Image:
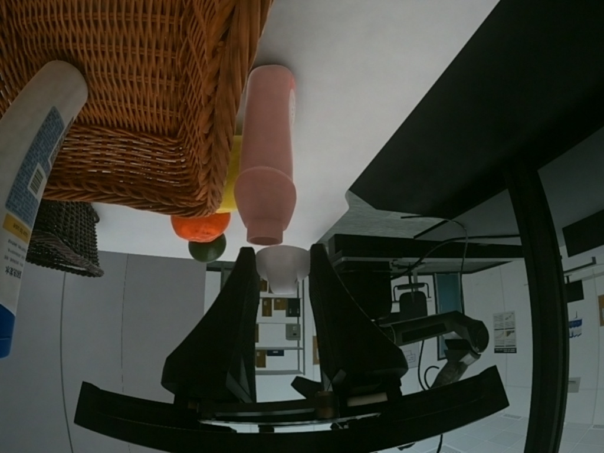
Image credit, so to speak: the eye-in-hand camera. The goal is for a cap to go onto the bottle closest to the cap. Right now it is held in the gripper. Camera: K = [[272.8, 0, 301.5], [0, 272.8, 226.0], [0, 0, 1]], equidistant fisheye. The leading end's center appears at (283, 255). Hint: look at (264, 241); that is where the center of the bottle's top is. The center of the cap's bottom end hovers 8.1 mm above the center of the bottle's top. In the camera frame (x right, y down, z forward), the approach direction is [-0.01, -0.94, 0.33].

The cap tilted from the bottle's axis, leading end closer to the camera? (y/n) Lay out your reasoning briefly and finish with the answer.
If it were straight, the cap would be seen about 77° from end-on
It's seen about 68° from end-on
Its back end leans 77 - 68 = 9° closer to the camera, so its leading end points farther from the camera
So: no
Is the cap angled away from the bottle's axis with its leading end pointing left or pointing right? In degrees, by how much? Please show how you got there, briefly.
Leading end at (283, 255)
10 mm back along its center line: (283, 274)
If it were straight, that would be at (283, 275)
The difference has a component of 0.1 px left
At about 2.04 px/mm, that's 0.1 / 2.04 = 0.0 mm
Its back end leans asin(0.0 / 10) = 0° that way
So: 0 degrees
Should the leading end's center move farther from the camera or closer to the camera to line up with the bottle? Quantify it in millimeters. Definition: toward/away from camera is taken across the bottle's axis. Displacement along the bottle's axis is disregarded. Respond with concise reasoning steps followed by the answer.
Leading end at (283, 255), bottle at (264, 241)
Gap along the axis ≈ 8.1 mm
Pushed straight on, it lands at (283, 240)
Its miss has a component of 1.7 px closer to the camera
Scale that way ≈ 0.54 px/mm
Offset = 1.7 / 0.54 = 3.1 mm
So: 3.1 mm farther
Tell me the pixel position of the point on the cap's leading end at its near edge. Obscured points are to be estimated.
(284, 243)
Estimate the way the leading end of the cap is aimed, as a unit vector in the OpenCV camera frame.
[-0.02, -0.88, 0.47]
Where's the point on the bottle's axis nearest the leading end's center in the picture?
(264, 256)
